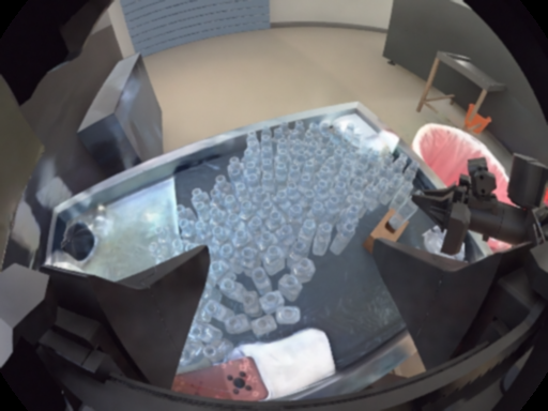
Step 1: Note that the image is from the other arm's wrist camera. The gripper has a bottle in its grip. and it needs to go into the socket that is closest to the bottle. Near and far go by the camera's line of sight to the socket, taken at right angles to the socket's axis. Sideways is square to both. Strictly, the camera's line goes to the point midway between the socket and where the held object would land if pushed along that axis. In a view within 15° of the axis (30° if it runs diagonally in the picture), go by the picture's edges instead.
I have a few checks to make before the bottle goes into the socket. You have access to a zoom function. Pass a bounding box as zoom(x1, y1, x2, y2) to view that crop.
zoom(340, 170, 450, 280)
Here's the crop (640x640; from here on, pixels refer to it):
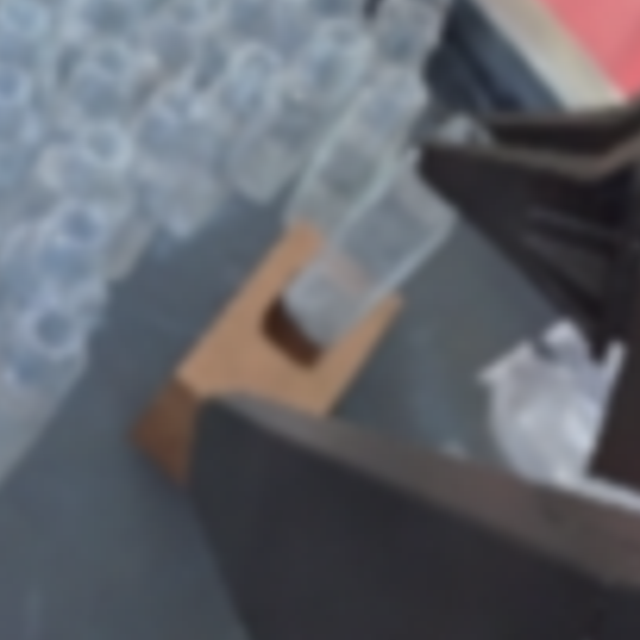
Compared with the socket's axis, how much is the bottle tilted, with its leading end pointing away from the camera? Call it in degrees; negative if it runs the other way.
-16
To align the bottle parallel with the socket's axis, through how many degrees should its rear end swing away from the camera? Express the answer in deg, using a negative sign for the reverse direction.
-16
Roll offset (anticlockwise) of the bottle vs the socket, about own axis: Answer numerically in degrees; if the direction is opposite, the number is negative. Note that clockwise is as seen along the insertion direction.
-2
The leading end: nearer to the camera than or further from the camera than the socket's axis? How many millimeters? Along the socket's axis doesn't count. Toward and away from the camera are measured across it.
Hard to tell from this view: somewhere between 10 mm nearer and 2 mm further. A closer look or another angle would help.
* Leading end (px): x=317, y=306
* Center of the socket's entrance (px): x=309, y=316
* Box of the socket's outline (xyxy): [261, 266, 355, 369]
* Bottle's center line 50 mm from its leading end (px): x=412, y=208
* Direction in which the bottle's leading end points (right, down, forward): [-0.23, 0.63, 0.74]
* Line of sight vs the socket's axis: 39 deg
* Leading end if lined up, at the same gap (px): x=318, y=306
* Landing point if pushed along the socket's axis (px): x=308, y=317
